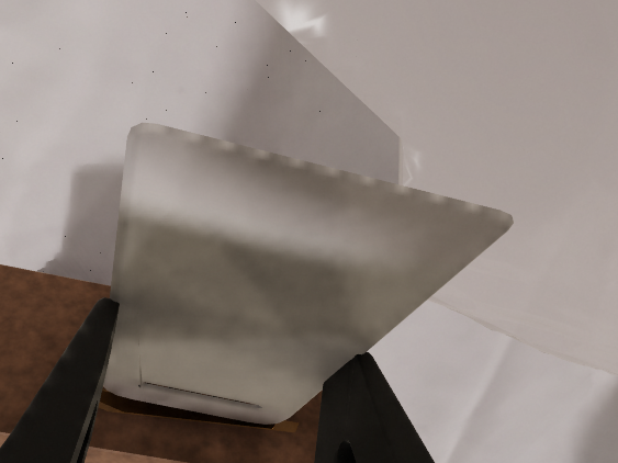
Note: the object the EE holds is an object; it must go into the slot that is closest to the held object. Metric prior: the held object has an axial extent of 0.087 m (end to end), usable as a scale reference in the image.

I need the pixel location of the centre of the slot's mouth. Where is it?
(182, 413)

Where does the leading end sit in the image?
(190, 410)

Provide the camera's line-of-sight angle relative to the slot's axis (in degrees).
33°

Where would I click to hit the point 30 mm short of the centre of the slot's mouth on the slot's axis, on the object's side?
(209, 334)

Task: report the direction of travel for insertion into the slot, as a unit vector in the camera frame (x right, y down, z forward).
[-0.21, 0.70, 0.68]

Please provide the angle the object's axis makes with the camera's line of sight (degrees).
19°

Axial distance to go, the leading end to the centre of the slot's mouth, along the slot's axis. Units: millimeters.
2.7 mm

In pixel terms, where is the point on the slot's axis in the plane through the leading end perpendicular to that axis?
(184, 407)

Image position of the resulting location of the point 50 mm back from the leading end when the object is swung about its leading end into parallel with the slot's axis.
(244, 257)

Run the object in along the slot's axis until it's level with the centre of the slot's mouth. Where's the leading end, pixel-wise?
(188, 416)

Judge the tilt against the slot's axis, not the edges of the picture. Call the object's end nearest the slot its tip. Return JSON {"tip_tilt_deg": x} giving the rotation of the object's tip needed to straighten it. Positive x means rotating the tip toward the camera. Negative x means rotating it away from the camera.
{"tip_tilt_deg": 15}

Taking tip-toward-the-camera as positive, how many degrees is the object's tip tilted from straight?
-15 degrees

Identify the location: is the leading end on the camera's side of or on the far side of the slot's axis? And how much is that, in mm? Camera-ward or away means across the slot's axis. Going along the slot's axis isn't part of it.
camera's side, 0.4 mm
